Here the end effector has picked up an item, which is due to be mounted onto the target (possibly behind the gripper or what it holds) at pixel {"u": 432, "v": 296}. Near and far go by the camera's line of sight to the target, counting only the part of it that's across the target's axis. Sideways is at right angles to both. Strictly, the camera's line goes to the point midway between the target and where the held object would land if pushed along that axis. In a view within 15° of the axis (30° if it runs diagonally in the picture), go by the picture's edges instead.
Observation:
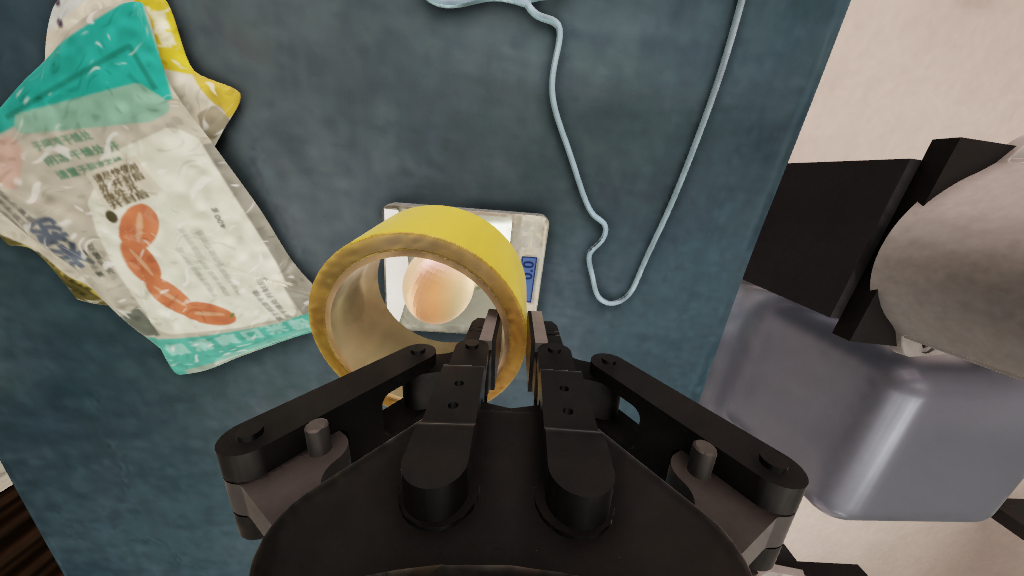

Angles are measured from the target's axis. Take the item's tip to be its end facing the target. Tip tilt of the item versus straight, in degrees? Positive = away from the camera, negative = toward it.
-7°

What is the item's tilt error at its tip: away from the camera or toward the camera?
The tip is off by 7° toward the camera.

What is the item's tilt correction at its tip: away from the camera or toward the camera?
The tip needs 7° away from the camera.

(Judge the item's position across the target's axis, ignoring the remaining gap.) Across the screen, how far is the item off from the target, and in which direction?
3.7 mm to the right

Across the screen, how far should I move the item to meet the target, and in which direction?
3.7 mm to the left

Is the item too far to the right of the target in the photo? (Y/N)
Y

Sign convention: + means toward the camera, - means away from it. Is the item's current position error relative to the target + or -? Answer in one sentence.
The error is +.

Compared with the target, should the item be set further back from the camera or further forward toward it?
Further back
